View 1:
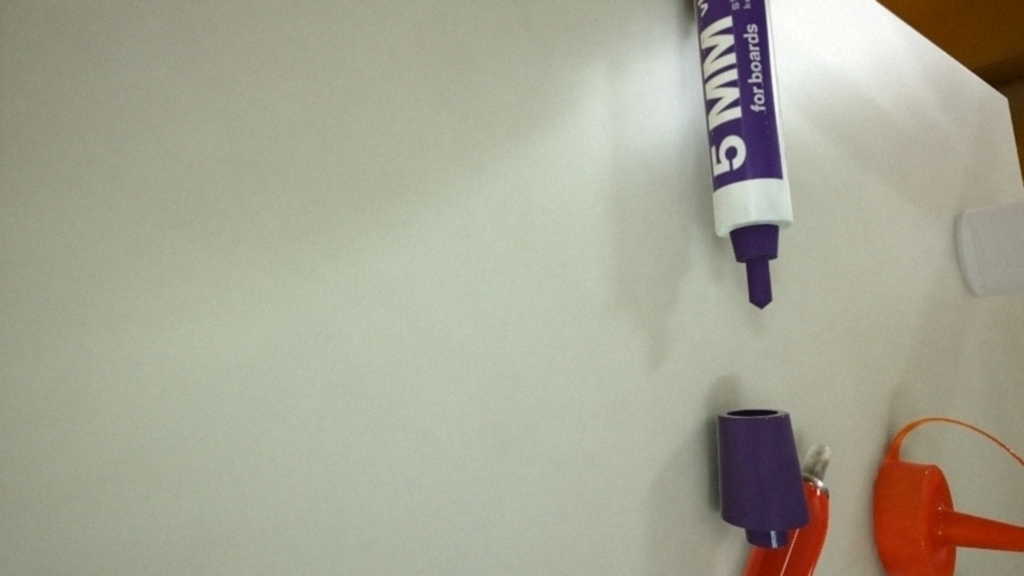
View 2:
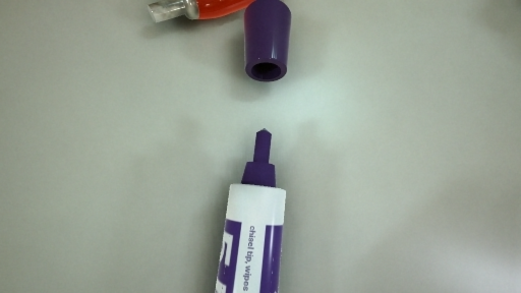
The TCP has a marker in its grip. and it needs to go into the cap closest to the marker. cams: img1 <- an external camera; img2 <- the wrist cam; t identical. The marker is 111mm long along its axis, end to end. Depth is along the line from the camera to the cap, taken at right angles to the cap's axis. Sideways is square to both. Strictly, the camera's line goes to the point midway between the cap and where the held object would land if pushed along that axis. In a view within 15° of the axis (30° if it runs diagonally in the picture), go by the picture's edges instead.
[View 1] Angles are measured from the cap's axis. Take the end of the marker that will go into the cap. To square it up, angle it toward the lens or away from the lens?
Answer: Away from the lens

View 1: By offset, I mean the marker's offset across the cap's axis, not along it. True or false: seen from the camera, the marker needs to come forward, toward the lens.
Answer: False

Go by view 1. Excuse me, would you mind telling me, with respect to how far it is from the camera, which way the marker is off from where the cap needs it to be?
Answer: Too near the camera

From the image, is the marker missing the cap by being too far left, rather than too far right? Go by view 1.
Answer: No

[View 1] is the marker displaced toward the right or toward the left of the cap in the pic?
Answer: toward the right
